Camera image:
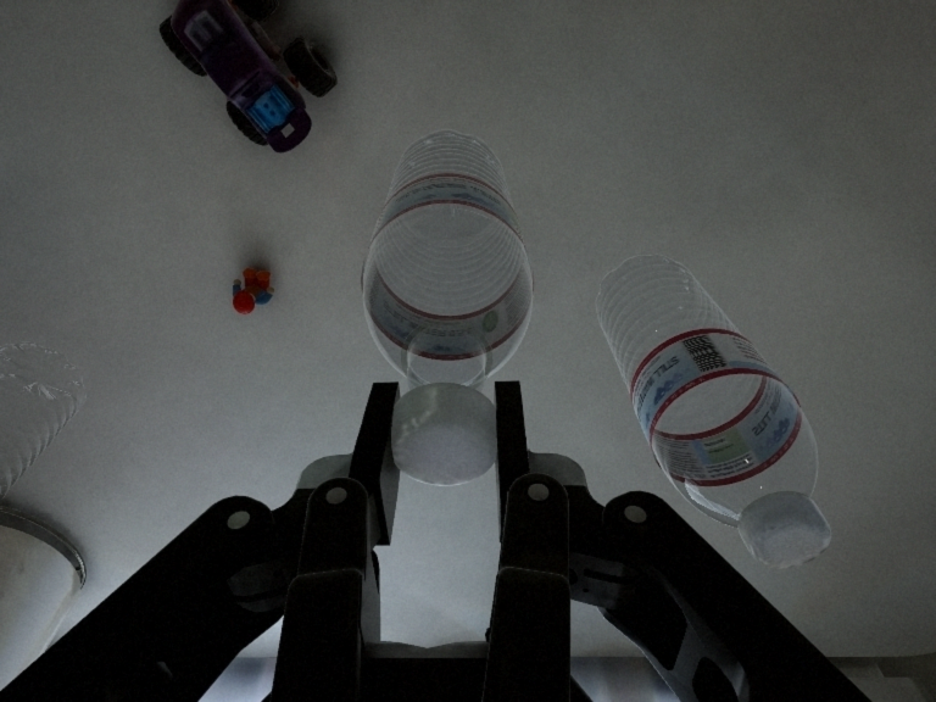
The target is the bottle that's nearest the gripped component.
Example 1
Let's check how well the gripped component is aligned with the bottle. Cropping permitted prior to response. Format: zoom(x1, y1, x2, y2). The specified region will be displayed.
zoom(340, 320, 530, 510)
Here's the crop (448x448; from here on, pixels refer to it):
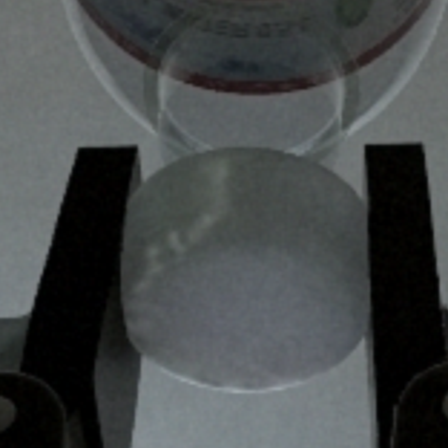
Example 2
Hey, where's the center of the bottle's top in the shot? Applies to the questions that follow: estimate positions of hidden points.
[249, 139]
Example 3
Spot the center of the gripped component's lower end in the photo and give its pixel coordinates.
[247, 237]
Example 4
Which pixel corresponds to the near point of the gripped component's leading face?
[251, 143]
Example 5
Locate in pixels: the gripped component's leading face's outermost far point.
[244, 320]
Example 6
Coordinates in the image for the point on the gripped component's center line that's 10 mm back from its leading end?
[244, 306]
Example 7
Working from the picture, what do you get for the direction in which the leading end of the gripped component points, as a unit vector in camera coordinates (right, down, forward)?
[0.00, -0.64, 0.77]
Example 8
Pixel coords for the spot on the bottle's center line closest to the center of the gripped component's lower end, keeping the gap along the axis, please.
[246, 218]
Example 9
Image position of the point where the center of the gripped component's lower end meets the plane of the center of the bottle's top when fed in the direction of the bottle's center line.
[250, 156]
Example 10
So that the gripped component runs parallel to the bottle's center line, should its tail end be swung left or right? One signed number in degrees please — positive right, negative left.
0
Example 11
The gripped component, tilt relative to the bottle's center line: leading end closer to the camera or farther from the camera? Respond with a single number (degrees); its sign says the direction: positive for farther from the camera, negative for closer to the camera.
-7
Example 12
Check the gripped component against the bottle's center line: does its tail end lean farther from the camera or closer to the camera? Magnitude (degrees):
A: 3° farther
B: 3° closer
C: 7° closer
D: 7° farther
D
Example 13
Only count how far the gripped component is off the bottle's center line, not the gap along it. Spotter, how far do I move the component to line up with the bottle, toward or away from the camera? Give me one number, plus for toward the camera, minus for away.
+2.6 mm
